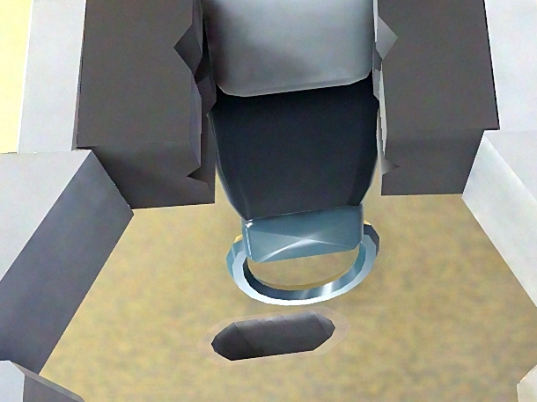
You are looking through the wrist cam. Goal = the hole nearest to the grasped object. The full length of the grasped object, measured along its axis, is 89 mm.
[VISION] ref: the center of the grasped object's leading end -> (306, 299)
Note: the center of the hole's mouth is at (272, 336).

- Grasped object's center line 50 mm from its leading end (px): (293, 74)
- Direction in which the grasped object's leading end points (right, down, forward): [0.00, 0.66, 0.75]
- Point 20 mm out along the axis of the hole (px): (233, 280)
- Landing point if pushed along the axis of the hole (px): (343, 360)
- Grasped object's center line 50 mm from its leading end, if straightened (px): (180, 91)
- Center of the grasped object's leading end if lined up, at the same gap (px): (229, 274)
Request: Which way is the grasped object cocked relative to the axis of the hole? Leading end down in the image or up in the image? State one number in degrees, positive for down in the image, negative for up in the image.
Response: +1.4
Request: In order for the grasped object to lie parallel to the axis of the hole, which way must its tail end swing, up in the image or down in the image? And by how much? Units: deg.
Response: Down, 1.4 degrees
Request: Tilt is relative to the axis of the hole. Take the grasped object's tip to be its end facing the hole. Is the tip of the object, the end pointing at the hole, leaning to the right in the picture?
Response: No
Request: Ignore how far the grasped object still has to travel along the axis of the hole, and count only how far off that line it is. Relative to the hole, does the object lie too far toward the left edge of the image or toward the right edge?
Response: It lies too far toward the right edge.
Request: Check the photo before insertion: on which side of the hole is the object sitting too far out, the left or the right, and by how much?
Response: The right, 12.3 mm
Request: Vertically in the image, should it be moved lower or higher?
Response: Higher
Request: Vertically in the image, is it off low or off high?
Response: Low
